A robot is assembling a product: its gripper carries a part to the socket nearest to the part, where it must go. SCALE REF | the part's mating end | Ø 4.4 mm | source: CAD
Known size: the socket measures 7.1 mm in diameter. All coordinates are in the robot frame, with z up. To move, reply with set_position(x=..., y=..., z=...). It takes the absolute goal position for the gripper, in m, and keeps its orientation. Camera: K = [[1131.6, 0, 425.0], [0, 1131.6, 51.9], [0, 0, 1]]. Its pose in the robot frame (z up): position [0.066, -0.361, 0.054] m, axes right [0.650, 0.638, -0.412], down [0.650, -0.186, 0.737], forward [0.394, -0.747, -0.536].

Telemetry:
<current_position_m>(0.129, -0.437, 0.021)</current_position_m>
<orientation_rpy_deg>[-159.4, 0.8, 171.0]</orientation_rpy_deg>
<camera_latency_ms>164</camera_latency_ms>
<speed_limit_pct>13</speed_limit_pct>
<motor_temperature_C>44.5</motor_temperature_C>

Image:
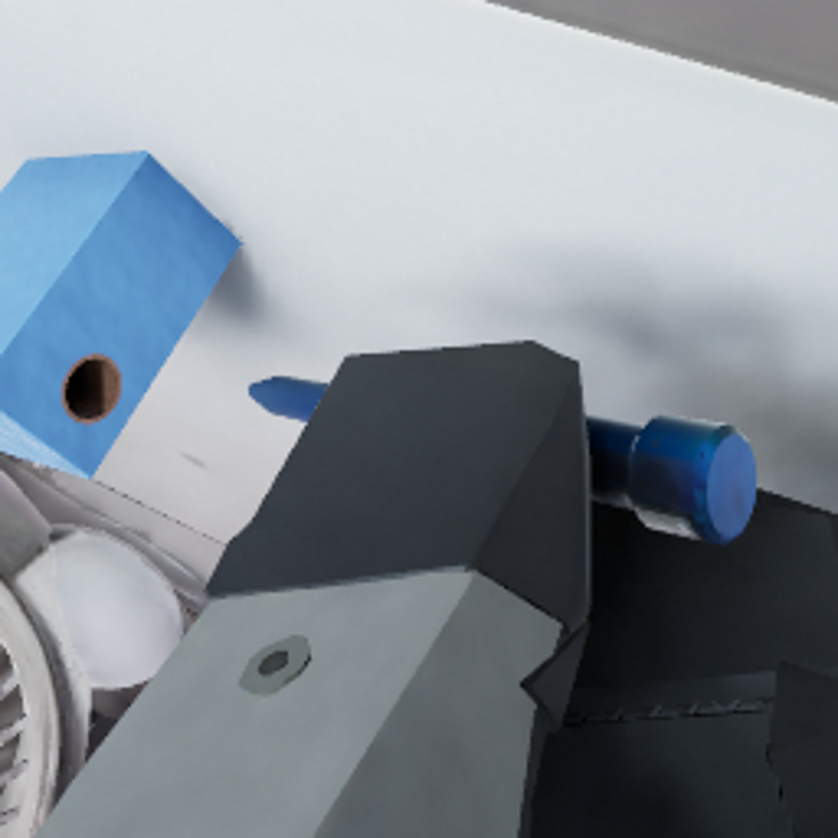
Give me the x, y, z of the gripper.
(0.129, -0.437, 0.021)
